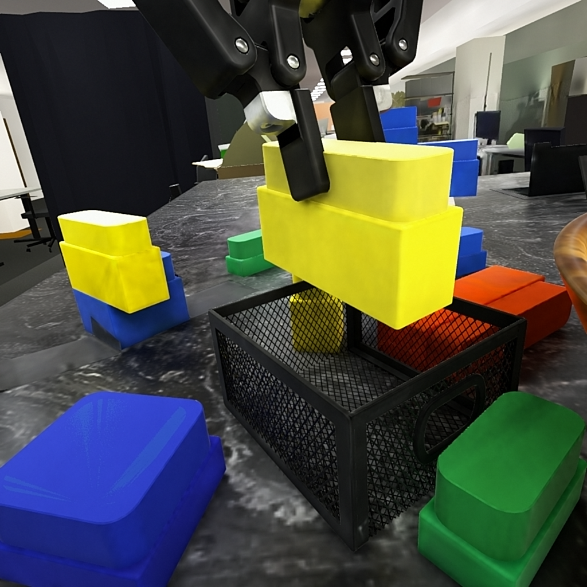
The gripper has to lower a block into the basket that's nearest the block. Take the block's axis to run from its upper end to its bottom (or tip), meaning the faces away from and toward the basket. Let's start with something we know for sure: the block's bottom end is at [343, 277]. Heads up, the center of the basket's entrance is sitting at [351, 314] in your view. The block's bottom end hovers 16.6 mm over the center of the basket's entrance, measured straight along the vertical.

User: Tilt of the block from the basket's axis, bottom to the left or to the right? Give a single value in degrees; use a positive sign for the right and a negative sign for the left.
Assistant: -1
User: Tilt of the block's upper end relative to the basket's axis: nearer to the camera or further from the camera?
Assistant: nearer
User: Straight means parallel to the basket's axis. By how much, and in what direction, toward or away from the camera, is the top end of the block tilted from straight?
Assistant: 5° toward the camera
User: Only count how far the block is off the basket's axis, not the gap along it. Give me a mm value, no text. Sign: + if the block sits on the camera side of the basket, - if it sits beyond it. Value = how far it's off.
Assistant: -5.2
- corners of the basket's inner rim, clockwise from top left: [211, 309], [352, 265], [522, 320], [350, 414]
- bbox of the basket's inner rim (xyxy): [211, 265, 522, 414]
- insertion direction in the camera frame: [0.08, 0.92, 0.37]
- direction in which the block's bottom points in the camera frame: [0.07, 0.89, 0.45]
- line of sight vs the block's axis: 65°
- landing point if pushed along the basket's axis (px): [345, 310]
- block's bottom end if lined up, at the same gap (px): [350, 281]
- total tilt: 5°
